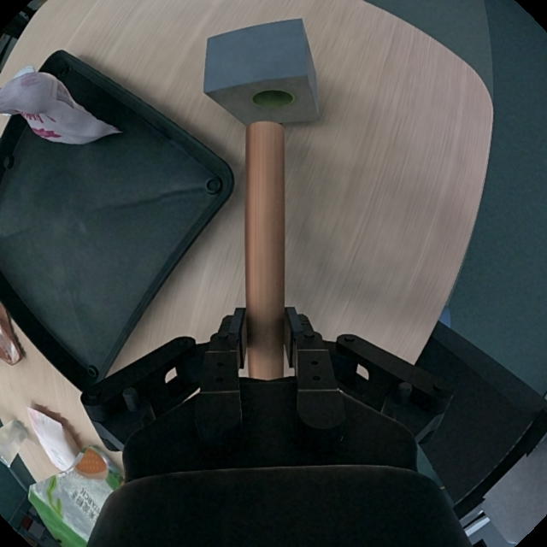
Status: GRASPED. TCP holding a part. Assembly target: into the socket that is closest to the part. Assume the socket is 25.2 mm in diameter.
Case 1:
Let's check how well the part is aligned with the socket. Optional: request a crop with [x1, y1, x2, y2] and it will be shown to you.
[90, 30, 330, 270]
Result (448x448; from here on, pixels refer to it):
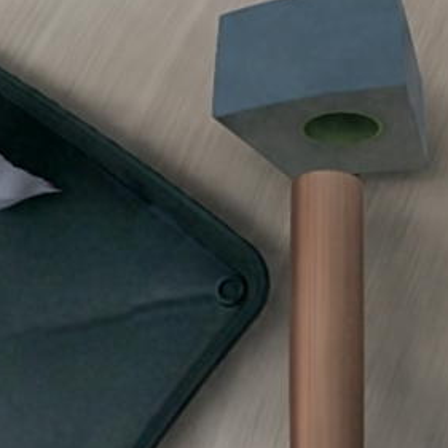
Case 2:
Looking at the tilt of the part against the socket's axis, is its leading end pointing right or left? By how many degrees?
1° right
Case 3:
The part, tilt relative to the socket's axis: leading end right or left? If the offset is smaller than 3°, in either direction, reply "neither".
neither
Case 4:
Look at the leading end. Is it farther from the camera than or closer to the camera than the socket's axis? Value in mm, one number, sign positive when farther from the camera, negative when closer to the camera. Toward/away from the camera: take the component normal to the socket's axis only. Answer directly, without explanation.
-1.9
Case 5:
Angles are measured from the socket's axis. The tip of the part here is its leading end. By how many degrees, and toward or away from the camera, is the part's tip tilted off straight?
5 degrees, away from the camera.
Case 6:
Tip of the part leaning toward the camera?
No
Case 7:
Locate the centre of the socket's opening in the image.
(341, 128)
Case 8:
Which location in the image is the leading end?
(327, 183)
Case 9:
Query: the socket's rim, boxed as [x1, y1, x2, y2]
[303, 112, 378, 143]
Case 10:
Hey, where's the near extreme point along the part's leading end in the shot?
(326, 168)
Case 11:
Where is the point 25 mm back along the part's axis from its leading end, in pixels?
(326, 254)
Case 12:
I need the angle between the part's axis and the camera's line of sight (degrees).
65
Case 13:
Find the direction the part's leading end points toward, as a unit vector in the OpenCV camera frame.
[0.00, -0.99, -0.15]
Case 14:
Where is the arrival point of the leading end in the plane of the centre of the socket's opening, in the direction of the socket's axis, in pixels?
(326, 126)
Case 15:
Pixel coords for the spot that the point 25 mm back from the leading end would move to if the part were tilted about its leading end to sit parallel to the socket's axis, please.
(328, 255)
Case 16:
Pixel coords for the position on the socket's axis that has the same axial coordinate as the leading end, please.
(342, 184)
